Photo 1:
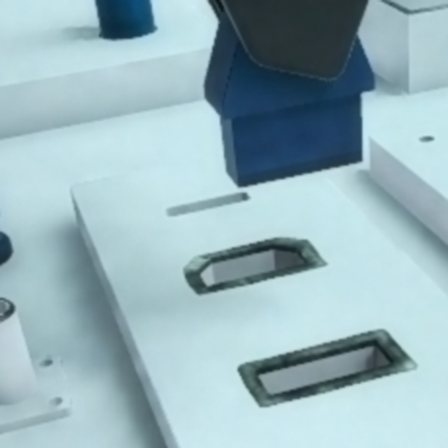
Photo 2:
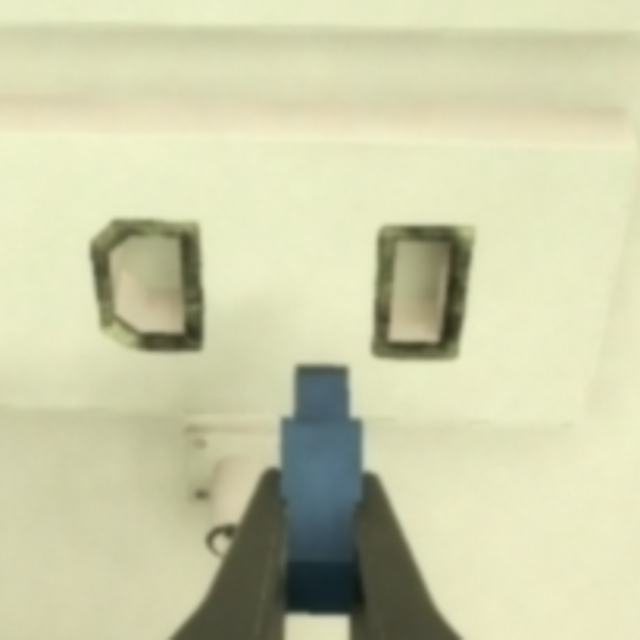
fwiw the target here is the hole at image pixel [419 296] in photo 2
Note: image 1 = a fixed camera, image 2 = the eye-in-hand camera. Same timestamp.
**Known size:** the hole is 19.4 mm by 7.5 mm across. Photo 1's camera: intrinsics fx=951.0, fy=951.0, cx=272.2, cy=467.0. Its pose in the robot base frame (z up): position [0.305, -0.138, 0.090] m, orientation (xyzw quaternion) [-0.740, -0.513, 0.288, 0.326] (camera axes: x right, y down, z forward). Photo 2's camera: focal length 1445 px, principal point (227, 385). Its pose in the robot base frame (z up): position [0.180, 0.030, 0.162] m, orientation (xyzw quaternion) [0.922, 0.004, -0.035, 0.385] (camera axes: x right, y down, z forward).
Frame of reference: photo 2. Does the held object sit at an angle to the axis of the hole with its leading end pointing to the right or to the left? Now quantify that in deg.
Left, 1°
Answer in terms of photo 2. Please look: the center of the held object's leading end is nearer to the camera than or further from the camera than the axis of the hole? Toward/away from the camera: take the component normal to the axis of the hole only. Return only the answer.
Nearer
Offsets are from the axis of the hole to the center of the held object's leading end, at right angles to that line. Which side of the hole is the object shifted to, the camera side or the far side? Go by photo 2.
The camera side, 3 mm.
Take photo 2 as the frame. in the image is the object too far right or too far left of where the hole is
too far left
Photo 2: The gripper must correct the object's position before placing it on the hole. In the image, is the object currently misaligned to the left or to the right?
To the left
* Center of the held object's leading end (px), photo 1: (294, 167)
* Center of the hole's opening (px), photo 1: (324, 366)
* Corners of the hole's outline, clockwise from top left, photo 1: (253, 369), (375, 338), (396, 362), (269, 395)
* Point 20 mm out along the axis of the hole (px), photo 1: (315, 239)
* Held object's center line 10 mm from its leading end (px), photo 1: (289, 94)
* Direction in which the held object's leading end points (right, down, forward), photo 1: [0.08, 0.77, 0.63]
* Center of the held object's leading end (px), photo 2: (320, 418)
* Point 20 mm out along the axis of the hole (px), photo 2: (423, 402)
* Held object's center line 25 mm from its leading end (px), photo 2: (319, 582)
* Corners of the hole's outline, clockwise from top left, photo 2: (395, 239), (453, 241), (441, 348), (387, 347)
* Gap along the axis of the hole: 25 mm
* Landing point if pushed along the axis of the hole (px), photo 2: (324, 282)
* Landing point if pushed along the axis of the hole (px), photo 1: (306, 323)
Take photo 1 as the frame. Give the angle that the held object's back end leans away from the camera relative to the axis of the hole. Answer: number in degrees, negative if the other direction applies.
-1
